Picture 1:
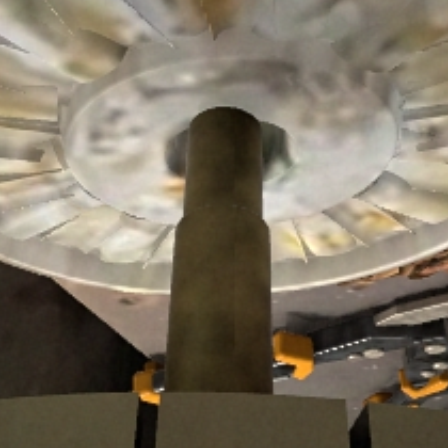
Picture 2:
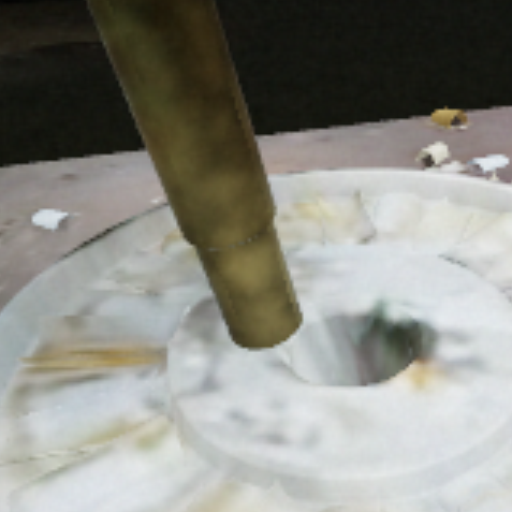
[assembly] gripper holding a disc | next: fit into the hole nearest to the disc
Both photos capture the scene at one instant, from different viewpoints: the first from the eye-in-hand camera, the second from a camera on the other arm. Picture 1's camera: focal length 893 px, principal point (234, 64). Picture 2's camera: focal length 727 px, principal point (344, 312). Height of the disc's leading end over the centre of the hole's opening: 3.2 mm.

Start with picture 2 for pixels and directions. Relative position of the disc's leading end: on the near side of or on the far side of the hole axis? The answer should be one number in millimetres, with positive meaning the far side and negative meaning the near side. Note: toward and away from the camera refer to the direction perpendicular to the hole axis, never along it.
1
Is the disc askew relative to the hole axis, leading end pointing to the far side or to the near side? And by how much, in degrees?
1° to the far side
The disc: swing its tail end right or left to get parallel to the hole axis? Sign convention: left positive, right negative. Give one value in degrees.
-10
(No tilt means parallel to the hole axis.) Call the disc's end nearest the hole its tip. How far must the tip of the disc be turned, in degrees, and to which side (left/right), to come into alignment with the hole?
10 degrees, left
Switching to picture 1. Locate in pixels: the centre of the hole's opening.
(231, 155)
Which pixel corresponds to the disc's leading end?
(225, 130)
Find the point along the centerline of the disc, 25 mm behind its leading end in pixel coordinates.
(222, 249)
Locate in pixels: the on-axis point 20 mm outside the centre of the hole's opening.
(236, 251)
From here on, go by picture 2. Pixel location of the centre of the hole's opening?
(348, 337)
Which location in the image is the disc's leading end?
(266, 325)
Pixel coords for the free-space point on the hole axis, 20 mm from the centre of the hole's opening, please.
(344, 240)
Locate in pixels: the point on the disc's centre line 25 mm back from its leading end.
(223, 203)
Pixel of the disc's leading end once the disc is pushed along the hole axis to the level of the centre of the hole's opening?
(268, 340)
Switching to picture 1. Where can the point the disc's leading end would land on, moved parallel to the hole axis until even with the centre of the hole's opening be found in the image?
(224, 115)
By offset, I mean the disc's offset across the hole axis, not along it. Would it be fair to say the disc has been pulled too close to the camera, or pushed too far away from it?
pulled
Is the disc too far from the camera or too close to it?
Too close to the camera, by 14 mm.
